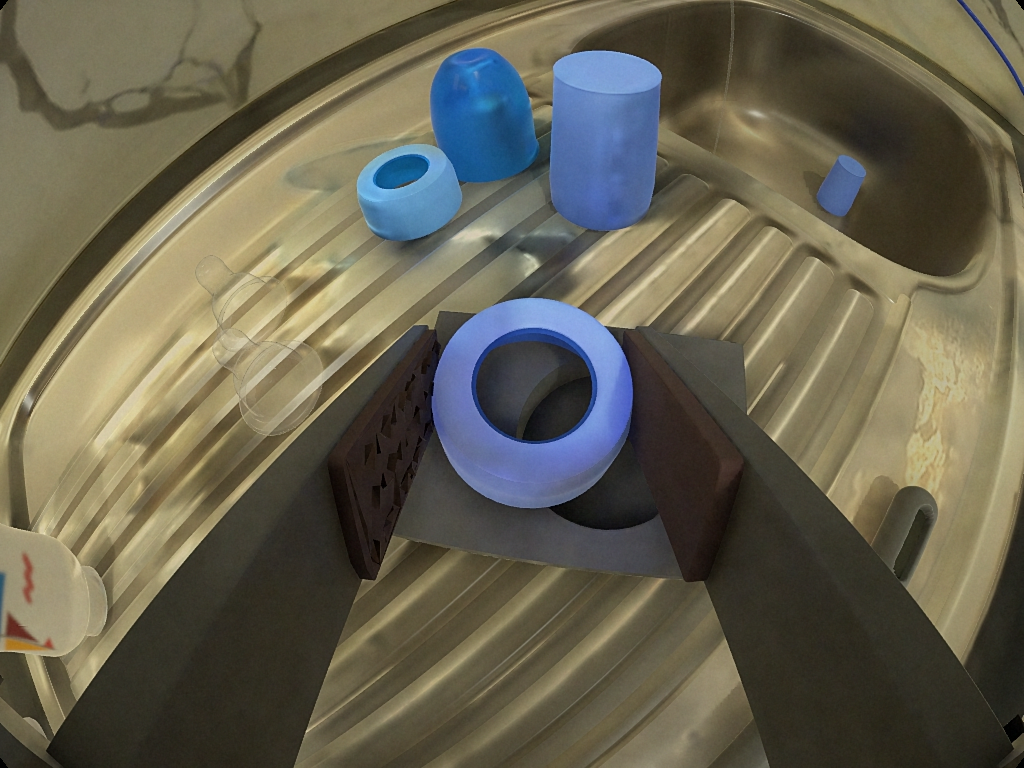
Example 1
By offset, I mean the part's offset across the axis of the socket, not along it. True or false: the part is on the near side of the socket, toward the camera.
False
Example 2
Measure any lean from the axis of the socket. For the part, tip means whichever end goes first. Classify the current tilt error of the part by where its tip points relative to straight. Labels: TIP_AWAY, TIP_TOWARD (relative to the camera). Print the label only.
TIP_AWAY
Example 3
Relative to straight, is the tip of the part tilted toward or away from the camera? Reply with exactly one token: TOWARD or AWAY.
AWAY
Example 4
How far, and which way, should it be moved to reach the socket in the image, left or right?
19.1 mm right
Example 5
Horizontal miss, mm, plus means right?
-19.1 mm
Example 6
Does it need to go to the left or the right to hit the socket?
right
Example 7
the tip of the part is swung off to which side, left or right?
left
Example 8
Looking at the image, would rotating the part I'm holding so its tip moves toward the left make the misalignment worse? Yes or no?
Yes
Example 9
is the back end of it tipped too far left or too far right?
right
